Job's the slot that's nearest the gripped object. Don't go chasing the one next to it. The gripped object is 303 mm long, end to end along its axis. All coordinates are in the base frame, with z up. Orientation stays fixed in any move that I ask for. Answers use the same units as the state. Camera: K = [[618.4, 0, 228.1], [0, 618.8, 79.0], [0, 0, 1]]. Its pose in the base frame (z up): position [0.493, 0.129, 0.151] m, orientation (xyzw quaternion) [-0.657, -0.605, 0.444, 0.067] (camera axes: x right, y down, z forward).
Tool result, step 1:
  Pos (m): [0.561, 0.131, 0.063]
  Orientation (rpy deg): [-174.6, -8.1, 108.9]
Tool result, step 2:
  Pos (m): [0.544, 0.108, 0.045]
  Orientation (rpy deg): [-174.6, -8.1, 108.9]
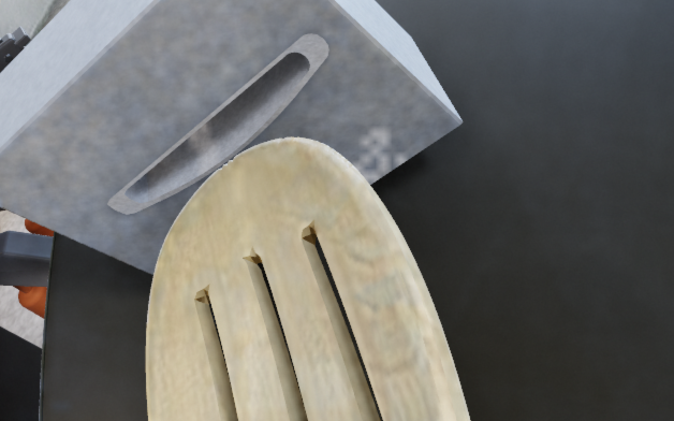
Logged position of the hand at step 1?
[0.561, 0.131, 0.063]

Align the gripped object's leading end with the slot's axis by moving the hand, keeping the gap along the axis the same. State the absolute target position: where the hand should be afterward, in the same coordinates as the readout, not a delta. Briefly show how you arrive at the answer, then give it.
Now at [0.544, 0.108, 0.045]
Move by [0.001, -0.003, -0.004]
x: 0.544 + 0.001 = 0.545
y: 0.108 - 0.003 = 0.105
z: 0.045 - 0.004 = 0.041
Final answer: [0.545, 0.105, 0.041]
